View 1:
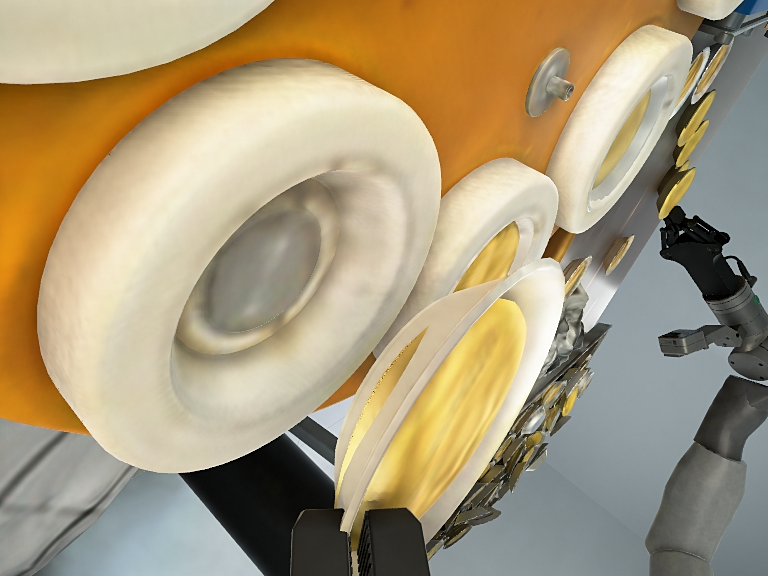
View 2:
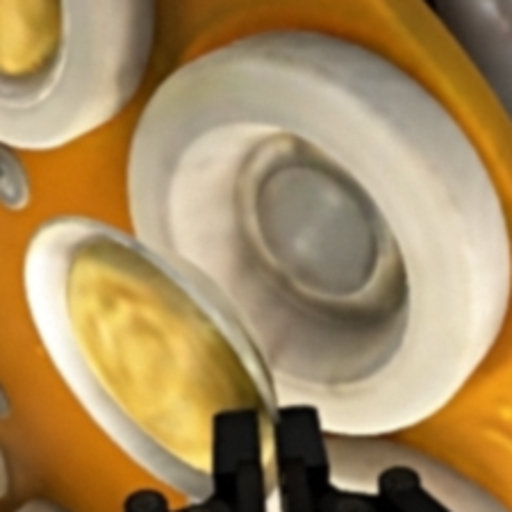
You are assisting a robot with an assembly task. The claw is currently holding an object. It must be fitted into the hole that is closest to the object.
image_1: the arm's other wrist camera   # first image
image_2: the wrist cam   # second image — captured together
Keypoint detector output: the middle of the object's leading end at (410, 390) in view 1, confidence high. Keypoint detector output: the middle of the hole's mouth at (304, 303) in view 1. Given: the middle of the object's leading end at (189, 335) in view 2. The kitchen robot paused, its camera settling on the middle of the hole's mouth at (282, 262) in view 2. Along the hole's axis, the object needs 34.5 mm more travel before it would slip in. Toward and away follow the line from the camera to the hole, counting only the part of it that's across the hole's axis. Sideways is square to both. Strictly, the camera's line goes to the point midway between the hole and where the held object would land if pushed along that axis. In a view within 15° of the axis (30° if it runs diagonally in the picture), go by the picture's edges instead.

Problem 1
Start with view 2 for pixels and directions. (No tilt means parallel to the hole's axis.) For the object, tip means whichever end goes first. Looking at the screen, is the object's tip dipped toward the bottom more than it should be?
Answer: No
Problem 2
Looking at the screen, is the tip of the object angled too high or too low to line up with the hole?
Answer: Too high
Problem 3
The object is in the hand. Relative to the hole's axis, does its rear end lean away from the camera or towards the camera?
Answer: Away
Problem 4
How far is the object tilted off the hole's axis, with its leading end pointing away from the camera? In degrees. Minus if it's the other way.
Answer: -5
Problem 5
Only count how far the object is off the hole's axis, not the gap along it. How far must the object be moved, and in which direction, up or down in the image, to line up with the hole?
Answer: 0.9 mm up
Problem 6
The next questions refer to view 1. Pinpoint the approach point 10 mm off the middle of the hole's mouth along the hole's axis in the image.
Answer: (332, 326)
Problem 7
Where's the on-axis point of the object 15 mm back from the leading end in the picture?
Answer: (469, 431)
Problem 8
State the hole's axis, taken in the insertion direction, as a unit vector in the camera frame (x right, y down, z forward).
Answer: [-0.73, -0.54, 0.42]
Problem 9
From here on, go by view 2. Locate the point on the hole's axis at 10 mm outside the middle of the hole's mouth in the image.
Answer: (256, 281)
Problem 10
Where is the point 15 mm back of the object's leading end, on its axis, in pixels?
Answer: (141, 375)
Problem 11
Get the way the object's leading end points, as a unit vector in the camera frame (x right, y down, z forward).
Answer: [0.64, -0.47, 0.61]
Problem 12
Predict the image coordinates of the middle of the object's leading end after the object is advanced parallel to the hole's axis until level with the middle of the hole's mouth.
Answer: (283, 265)
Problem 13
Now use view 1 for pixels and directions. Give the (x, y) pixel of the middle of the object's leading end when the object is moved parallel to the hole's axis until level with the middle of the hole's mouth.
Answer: (303, 301)
